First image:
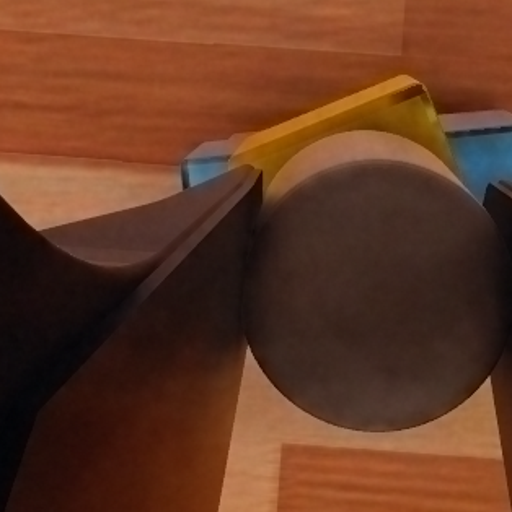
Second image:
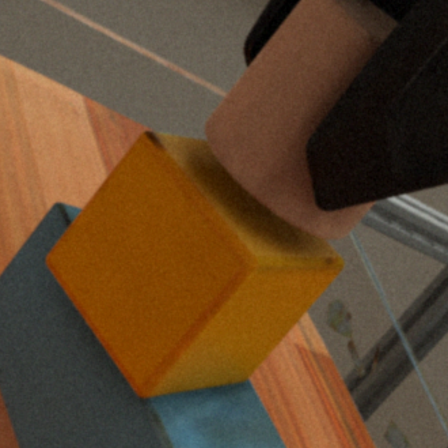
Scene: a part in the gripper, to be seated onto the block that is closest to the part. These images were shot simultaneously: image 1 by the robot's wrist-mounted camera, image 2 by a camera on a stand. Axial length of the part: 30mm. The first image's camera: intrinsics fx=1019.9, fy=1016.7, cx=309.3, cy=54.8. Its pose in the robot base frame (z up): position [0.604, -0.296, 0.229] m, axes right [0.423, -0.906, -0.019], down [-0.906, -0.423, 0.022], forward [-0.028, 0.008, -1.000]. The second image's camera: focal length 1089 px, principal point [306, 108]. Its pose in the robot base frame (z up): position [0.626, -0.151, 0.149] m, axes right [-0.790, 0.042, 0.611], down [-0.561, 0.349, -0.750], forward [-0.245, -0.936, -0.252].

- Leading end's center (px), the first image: [364, 237]
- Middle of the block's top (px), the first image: [363, 218]
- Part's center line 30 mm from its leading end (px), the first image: [375, 296]
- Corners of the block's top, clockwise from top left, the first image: [223, 161], [423, 79], [504, 274], [303, 355]
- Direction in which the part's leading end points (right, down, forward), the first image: [0.01, -0.03, 1.00]
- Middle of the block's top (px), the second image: [250, 196]
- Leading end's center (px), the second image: [275, 179]
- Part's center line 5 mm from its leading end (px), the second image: [294, 156]
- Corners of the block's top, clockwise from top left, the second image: [142, 125], [245, 143], [351, 263], [255, 263]
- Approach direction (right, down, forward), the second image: [-0.61, 0.75, 0.25]
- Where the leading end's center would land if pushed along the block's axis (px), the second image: [258, 200]
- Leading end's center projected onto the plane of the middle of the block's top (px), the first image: [363, 231]

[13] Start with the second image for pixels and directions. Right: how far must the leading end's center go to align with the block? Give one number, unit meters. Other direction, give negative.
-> -0.001

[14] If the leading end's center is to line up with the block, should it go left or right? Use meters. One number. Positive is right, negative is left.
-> -0.001

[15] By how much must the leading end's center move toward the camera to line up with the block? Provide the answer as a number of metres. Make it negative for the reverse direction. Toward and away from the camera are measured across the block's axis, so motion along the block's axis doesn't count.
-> 0.001

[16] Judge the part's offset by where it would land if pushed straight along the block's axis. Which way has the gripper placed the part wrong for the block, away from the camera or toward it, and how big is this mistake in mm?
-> Away from the camera, 1 mm.

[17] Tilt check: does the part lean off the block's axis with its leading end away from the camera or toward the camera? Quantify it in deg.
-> Toward, 0.4 degrees
